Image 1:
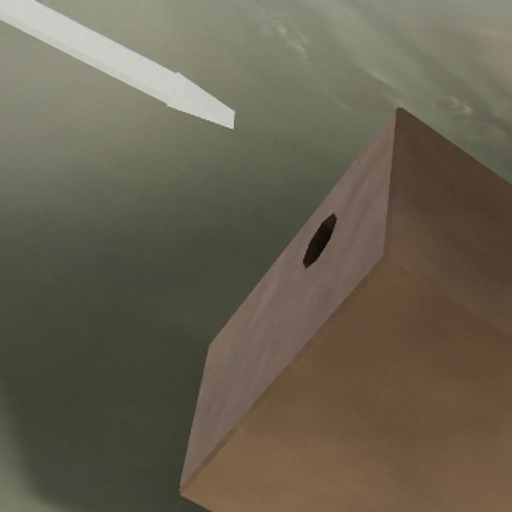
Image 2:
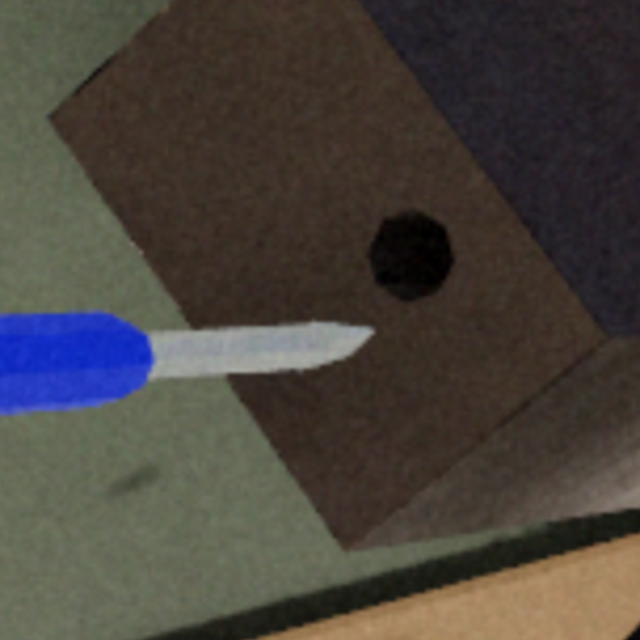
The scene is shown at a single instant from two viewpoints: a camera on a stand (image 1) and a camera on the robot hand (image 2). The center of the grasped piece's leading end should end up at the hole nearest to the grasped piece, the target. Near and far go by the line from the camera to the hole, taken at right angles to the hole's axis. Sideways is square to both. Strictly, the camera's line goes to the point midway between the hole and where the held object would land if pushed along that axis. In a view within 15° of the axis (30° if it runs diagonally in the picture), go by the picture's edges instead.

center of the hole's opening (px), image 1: (319,241)
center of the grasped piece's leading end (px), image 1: (234,120)
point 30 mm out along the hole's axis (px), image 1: (77,88)
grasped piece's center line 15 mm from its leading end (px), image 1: (97,50)
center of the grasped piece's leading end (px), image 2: (363,342)
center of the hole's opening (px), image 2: (410,255)
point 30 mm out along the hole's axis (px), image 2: (210,258)
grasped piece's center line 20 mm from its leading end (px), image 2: (191,353)
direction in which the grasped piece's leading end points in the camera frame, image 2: [0.71, -0.01, 0.70]
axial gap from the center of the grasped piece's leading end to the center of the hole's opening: 15.3 mm
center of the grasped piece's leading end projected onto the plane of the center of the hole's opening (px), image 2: (459,337)
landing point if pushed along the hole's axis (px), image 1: (355,199)
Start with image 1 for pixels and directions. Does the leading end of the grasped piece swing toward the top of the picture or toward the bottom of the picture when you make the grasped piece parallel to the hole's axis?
down
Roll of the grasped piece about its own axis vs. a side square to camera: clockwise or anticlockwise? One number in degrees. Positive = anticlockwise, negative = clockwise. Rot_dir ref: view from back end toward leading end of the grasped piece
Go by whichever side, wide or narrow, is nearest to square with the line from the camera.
-31
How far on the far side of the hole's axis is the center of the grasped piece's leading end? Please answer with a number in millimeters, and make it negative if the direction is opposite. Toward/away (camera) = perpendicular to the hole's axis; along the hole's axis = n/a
-4.1
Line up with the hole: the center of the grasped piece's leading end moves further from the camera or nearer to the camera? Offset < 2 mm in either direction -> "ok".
further
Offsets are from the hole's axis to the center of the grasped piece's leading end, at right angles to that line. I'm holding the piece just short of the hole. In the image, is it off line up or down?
up
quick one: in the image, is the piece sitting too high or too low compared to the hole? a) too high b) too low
a
